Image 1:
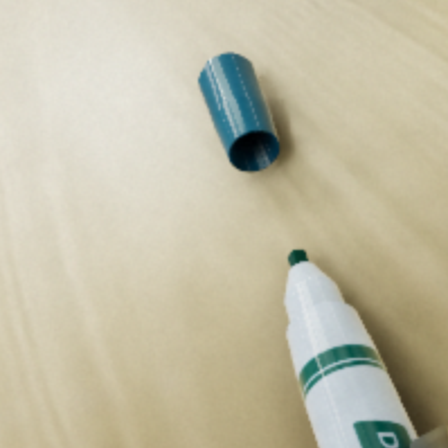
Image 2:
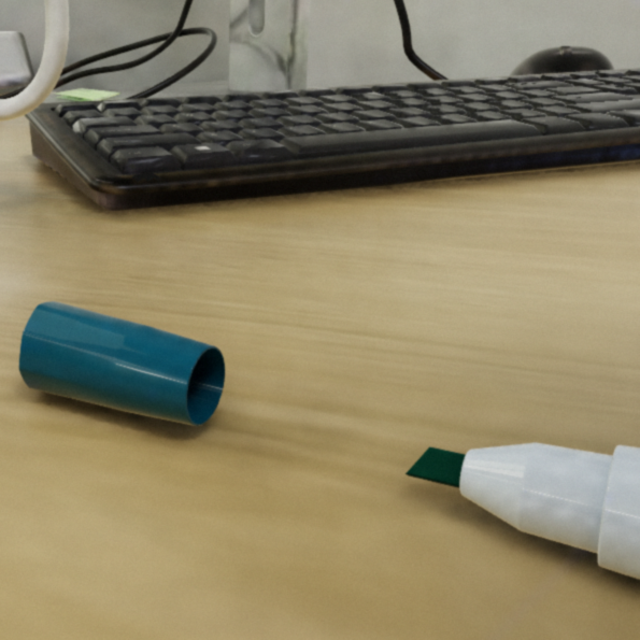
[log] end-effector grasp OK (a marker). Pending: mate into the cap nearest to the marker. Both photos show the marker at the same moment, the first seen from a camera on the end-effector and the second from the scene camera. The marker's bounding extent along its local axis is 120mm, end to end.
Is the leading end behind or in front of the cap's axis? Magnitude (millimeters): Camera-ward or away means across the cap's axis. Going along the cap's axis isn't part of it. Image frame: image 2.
behind, 1.3 mm
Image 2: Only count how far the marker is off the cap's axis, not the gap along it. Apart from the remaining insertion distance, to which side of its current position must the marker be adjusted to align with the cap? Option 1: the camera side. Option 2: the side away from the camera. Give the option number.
1
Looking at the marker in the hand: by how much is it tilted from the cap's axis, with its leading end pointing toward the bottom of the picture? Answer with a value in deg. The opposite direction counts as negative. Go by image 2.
2
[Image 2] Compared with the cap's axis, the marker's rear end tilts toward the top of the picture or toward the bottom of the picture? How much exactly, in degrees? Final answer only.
up, 2 degrees
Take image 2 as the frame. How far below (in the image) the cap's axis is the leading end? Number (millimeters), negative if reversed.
3.9
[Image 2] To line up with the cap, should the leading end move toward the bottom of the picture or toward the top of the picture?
up
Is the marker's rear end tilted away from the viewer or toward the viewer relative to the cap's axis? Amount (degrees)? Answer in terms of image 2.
toward, 2 degrees
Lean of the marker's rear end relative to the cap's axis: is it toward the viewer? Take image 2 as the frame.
yes
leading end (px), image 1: [293, 252]
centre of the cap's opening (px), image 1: [254, 151]
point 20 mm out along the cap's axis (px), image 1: [273, 202]
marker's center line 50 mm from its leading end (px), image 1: [358, 425]
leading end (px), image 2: [409, 465]
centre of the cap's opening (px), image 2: [206, 386]
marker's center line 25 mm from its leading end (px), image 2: [611, 513]
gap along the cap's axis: 33.8 mm
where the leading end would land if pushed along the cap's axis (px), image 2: [204, 409]
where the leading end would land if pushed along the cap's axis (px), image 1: [258, 162]
